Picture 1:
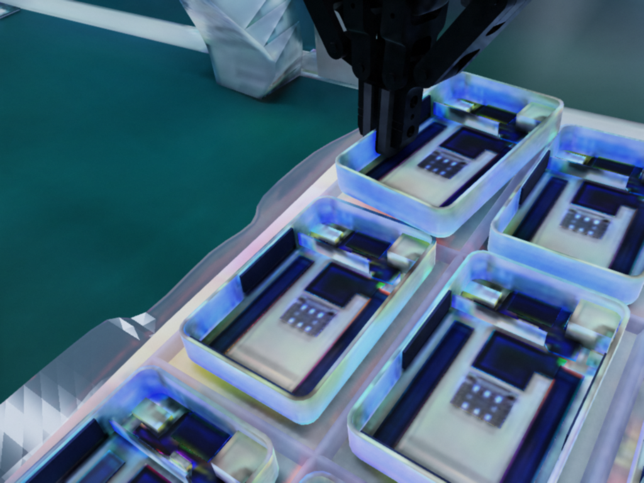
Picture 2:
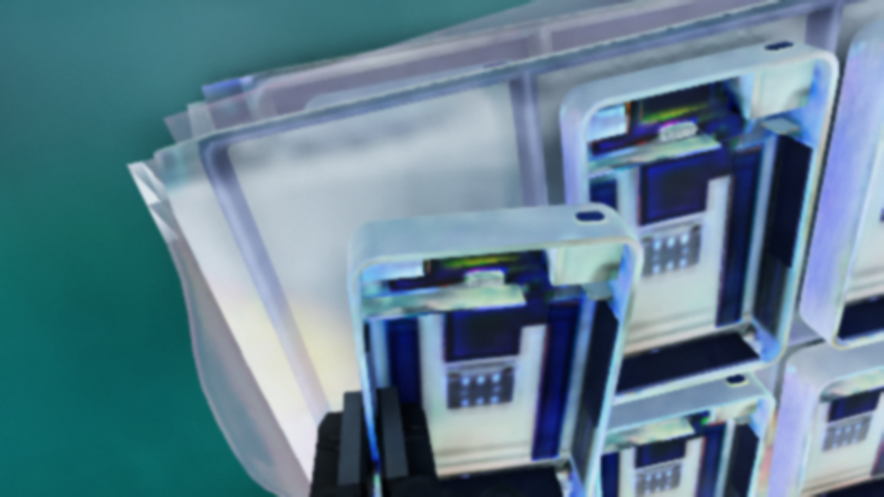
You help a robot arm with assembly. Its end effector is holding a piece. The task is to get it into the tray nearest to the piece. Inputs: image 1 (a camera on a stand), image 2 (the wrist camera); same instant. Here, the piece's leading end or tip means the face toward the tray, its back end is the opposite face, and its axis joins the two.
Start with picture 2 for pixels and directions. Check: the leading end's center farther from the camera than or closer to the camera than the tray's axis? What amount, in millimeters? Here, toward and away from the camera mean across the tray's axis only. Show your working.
Picture 2: leading end at [480, 363], tray at [414, 295]
Picture 1: leading end at [450, 161], tray at [438, 165]
Let g be the gap along the axis, d the offset away from picture 2's camera, and s the offset to the right in picture 2
s ≈ 14.2 mm
In picture 2 it looks 23.5 mm out along the axis: 0.58 g + 0.81 d - 0.06 s = 23.5
In picture 1 it looks 2.5 mm out along the axis: 0.82 g - 0.52 d - 0.23 s = 2.5
Solving: g = 17.9 mm, d = 17.2 mm
Answer: farther, 17.2 mm
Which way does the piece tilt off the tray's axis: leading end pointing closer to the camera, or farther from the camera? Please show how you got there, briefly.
If it were straight, the piece would be seen about 44° from end-on
It's seen about 46° from end-on
Its back end leans 46 - 44 = 2° farther from the camera, so its leading end points closer to the camera
Answer: closer
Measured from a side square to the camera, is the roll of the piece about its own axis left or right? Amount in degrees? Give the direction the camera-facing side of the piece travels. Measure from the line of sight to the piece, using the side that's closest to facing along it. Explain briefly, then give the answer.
Across its leading end, its midline runs from [368, 375] to [587, 351]
Square to the camera, that would run from [372, 391] to [588, 335]
So it's rolled about 12° right
Answer: right, 12°
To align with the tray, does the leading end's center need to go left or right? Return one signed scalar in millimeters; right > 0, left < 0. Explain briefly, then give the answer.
Leading end at [480, 363], tray at [414, 295]
Gap along the axis ≈ 17.9 mm
Pushed straight in, it lands at [468, 326]
Its miss has a component of 45.0 px right
Scale that way ≈ 3.17 px/mm
Offset = 45.0 / 3.17 = 14.2 mm
Answer: -14.2
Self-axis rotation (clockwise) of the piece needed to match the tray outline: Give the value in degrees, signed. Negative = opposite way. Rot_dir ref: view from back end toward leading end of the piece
-9
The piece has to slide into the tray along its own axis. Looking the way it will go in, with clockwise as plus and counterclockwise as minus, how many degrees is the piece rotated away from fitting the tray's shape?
+9°
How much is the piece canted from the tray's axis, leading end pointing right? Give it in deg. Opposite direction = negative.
1
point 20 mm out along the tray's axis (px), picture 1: [440, 135]
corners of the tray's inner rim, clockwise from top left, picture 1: [320, 201], [423, 103], [546, 133], [459, 251]
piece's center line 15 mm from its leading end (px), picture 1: [451, 136]
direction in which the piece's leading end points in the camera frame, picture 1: [0.13, 0.73, 0.67]
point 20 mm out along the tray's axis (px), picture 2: [422, 336]
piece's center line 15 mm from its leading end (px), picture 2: [490, 402]
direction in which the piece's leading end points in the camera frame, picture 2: [-0.13, -0.54, 0.83]
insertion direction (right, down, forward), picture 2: [-0.15, -0.50, 0.85]
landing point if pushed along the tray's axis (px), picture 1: [449, 188]
